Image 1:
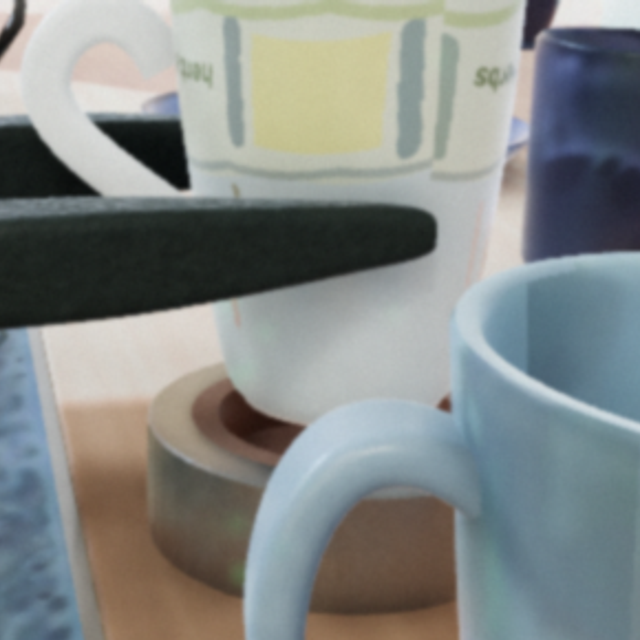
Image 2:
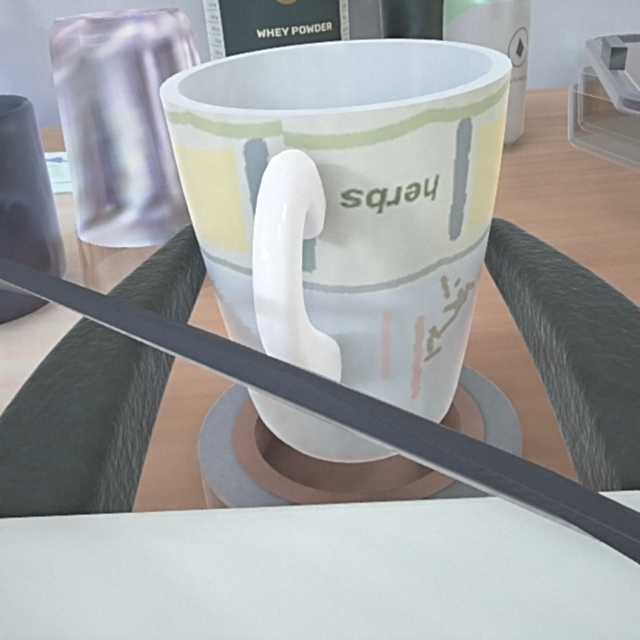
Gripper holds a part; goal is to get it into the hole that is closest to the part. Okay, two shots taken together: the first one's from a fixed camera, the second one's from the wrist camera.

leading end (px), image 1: (343, 390)
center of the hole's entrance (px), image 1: (342, 414)
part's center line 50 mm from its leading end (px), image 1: (345, 169)
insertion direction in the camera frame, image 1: [-0.06, 0.91, 0.41]
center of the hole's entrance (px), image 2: (356, 421)
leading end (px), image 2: (354, 405)
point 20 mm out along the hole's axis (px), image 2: (353, 360)
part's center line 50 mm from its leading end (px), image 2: (343, 237)
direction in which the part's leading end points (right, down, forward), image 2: [0.08, 0.86, 0.51]
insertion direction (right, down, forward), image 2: [0.07, 0.88, 0.47]
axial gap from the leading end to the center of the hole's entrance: 5.8 mm
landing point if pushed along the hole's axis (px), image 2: (355, 422)
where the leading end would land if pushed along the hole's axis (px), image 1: (341, 414)

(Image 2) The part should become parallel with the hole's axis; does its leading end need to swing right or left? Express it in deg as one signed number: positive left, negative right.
0

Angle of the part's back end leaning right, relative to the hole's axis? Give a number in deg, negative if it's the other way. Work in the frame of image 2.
0

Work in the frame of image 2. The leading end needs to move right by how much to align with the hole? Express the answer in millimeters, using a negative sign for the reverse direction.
+0.4

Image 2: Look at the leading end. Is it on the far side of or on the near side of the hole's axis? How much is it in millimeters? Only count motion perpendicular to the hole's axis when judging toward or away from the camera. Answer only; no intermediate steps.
near side, 0.2 mm

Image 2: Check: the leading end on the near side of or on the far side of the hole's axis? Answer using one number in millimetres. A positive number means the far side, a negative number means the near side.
-0.2

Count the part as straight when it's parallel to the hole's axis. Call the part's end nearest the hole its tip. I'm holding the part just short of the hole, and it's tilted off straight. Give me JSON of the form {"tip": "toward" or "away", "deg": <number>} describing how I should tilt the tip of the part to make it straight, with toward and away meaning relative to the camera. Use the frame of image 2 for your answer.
{"tip": "toward", "deg": 3}

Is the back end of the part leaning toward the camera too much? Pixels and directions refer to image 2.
Yes

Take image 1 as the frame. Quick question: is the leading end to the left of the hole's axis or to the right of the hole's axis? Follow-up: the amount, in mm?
left, 0.3 mm
